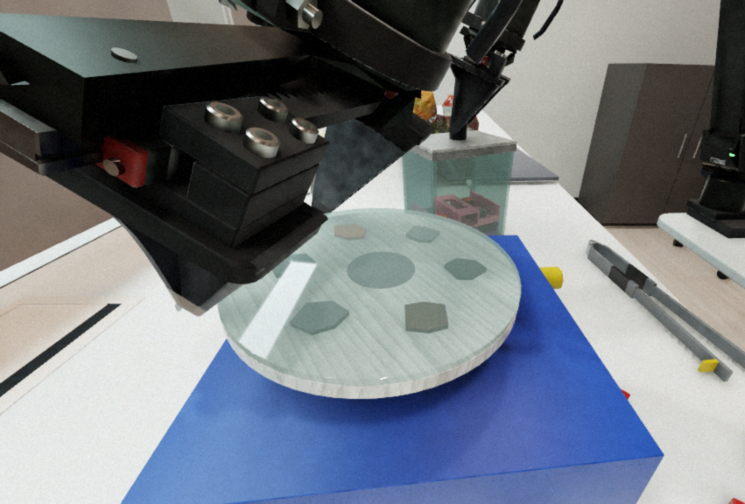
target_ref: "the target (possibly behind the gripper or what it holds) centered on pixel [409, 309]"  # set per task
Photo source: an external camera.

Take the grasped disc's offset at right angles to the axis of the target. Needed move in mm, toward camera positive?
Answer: -8.8 mm

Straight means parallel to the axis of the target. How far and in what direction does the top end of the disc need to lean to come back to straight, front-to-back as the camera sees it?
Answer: 2° away from the camera

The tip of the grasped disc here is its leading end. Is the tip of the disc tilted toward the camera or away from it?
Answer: away

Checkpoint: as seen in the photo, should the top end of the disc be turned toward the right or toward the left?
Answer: left

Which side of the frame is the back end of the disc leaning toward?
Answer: Right
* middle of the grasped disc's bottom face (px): (381, 279)
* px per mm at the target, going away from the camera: 1.2
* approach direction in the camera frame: [-0.03, 0.87, 0.49]
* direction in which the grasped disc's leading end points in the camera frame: [-0.08, 0.86, 0.50]

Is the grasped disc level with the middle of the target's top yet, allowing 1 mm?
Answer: no
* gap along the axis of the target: 25.8 mm
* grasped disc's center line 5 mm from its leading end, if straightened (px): (381, 270)
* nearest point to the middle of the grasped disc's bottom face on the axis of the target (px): (407, 268)
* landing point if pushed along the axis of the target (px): (385, 323)
